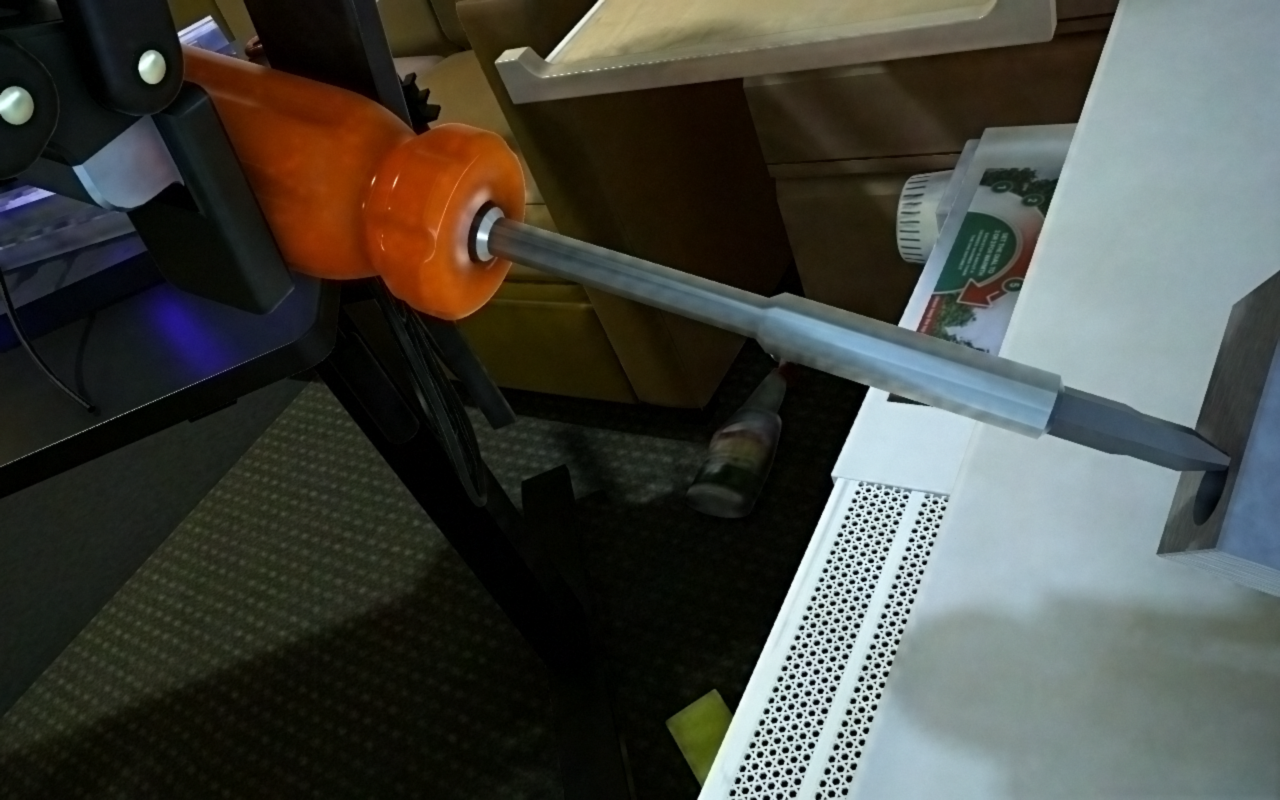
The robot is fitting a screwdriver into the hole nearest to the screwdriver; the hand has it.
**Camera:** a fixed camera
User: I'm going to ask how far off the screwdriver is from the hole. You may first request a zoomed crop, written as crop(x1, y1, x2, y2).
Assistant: crop(860, 270, 1280, 690)
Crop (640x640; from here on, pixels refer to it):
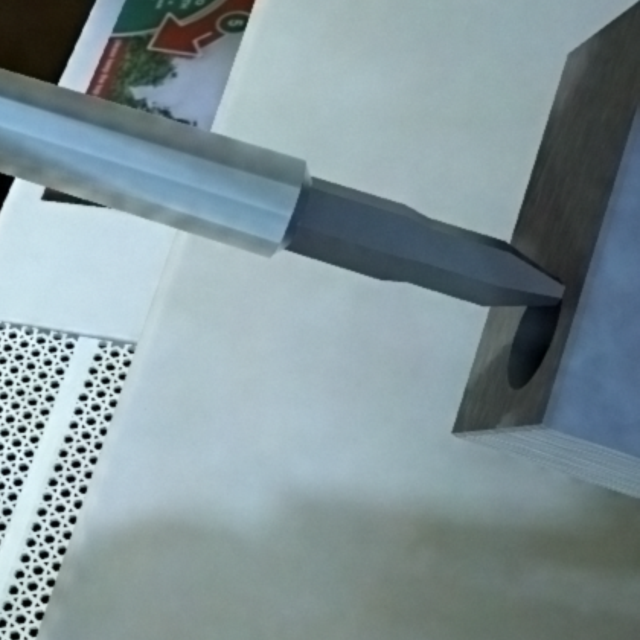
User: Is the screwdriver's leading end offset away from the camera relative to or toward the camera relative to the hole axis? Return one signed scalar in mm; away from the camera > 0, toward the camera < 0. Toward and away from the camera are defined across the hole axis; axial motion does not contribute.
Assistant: -8
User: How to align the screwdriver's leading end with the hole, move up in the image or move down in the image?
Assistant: Down
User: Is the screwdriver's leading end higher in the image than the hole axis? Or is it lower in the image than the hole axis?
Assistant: Higher
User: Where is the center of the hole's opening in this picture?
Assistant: [534, 333]
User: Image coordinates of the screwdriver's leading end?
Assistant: [559, 293]
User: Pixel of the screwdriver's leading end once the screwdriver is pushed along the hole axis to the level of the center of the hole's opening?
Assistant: [577, 299]
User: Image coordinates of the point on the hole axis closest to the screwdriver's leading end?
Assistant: [517, 327]
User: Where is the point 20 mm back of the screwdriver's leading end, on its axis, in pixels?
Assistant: [307, 215]
